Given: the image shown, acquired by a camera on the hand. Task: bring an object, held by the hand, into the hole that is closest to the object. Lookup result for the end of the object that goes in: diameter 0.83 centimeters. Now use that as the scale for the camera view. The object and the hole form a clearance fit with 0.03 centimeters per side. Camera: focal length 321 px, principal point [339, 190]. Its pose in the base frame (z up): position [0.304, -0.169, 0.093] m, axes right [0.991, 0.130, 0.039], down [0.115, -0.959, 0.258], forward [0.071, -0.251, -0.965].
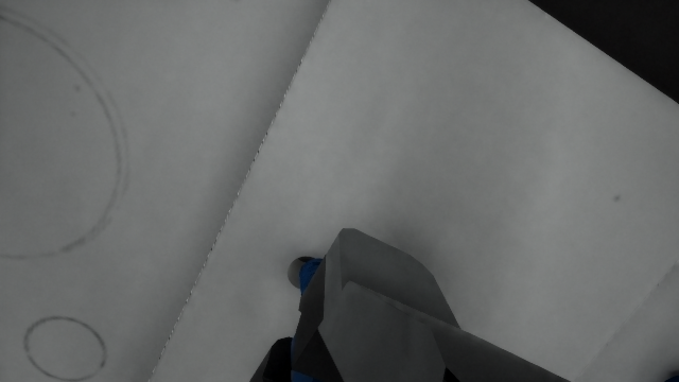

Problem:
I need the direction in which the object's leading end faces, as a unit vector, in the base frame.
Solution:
[-0.13, 0.11, -0.98]
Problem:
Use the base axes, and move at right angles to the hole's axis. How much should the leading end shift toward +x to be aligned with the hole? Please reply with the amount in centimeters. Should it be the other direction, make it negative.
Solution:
-0.2
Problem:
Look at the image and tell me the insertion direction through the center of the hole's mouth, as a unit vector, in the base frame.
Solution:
[0.00, 0.00, -1.00]
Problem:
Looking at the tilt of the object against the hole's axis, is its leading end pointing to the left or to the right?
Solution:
left
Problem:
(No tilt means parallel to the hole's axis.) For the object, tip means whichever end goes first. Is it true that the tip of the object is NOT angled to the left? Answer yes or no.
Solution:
no
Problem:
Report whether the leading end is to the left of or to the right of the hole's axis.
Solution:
right
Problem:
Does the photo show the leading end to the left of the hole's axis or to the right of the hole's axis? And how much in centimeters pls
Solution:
right, 0.2 cm
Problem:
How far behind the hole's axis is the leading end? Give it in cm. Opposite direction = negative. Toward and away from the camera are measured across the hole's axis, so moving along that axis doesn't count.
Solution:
-0.2
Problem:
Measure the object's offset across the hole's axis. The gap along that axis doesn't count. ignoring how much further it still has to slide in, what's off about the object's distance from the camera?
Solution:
it's too close
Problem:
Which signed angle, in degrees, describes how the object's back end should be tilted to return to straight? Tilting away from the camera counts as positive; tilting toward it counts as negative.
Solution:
-7°
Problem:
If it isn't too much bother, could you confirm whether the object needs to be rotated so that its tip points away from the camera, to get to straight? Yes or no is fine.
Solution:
Yes
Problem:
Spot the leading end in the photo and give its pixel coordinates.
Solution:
[316, 271]
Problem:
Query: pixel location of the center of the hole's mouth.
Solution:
[306, 273]
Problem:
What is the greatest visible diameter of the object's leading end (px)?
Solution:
35 px
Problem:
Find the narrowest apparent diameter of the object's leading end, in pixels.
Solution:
28 px
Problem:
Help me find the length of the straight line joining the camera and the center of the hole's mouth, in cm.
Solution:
8.2 cm
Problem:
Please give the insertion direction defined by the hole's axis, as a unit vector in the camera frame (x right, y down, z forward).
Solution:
[-0.04, -0.26, 0.97]
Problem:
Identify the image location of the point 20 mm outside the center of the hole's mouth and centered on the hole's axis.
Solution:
[299, 328]
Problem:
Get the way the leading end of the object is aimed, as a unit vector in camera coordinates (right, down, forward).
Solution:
[-0.16, -0.38, 0.91]
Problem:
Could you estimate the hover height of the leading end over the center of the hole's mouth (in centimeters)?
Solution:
0.2 cm
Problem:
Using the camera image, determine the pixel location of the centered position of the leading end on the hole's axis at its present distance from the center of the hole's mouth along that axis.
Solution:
[305, 278]
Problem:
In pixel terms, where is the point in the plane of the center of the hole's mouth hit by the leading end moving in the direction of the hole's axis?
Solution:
[316, 267]
